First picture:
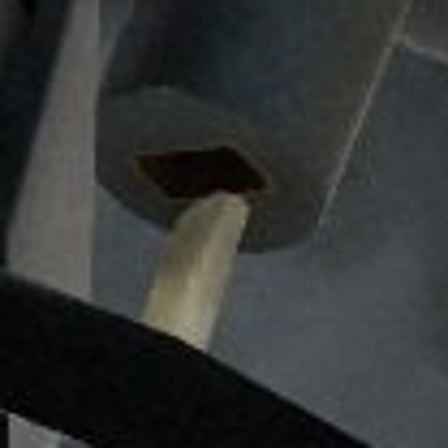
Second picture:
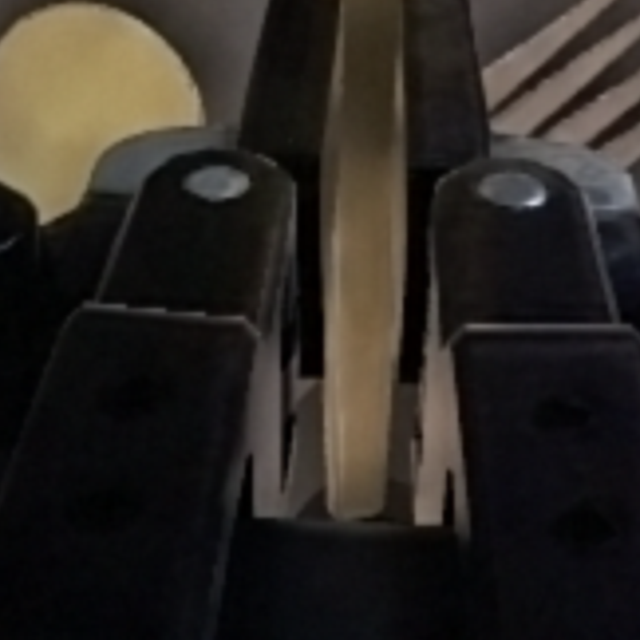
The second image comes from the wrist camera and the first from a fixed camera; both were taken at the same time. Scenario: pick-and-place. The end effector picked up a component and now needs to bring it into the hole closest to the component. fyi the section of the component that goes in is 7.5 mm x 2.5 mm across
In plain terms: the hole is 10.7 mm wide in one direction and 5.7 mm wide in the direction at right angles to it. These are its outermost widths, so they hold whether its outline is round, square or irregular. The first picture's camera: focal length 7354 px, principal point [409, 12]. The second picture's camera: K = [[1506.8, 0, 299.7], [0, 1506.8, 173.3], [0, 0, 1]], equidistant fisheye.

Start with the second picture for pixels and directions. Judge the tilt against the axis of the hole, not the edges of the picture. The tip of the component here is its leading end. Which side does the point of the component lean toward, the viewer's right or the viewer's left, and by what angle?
The viewer's right, 4.2°
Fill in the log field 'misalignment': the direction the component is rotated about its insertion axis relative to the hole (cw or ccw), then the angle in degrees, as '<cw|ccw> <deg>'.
ccw 18.1
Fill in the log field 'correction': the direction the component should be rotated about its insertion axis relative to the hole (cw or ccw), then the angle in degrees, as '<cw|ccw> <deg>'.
cw 18.1
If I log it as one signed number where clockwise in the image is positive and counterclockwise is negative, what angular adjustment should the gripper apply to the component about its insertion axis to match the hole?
18.1°
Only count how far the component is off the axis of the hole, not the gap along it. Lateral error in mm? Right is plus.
-3 mm
